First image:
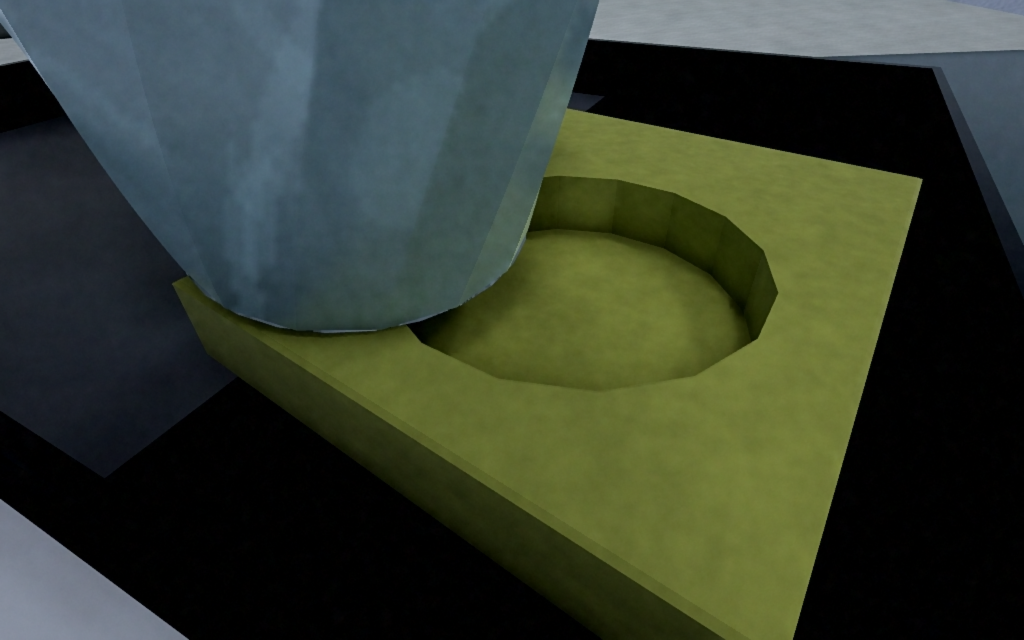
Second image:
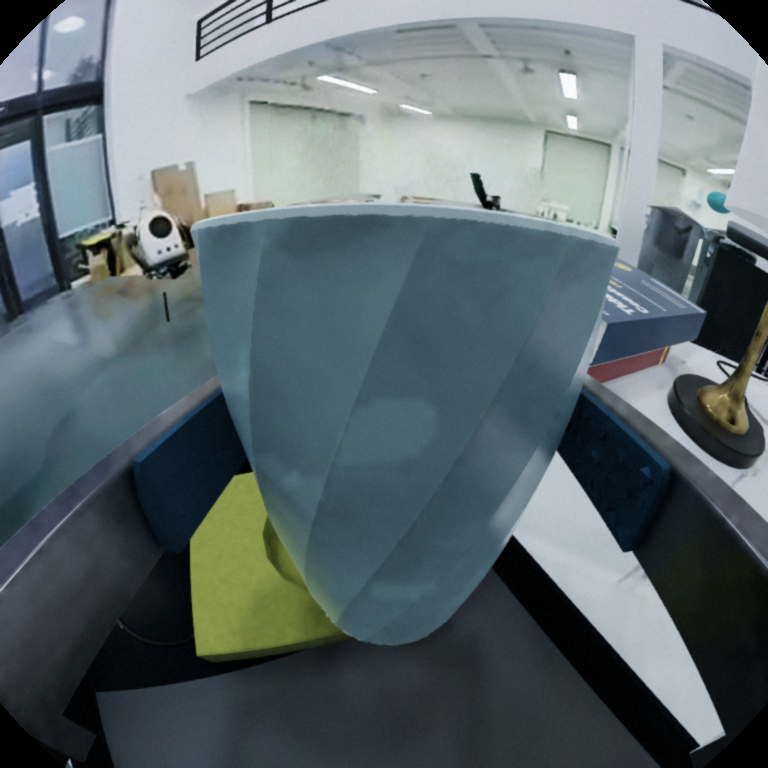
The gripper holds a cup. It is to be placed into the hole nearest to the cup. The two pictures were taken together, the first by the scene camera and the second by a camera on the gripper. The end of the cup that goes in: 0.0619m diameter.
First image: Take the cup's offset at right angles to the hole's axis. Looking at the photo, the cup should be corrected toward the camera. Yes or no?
Yes
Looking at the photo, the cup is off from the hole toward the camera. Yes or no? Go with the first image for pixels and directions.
No
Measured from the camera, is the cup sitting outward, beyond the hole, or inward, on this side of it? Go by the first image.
Outward
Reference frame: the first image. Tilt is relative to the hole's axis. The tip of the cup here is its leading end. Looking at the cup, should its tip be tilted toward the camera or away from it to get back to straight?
toward
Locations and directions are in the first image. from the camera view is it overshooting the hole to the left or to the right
to the left
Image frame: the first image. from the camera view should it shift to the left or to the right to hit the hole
to the right
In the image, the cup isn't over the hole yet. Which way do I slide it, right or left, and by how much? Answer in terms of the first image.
Right, 35.6 mm
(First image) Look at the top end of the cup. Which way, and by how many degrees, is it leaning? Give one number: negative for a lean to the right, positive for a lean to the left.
-4.2°
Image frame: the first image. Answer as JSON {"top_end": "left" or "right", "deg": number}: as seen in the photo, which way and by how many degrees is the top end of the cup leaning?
{"top_end": "right", "deg": 4.2}
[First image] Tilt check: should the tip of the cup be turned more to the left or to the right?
right
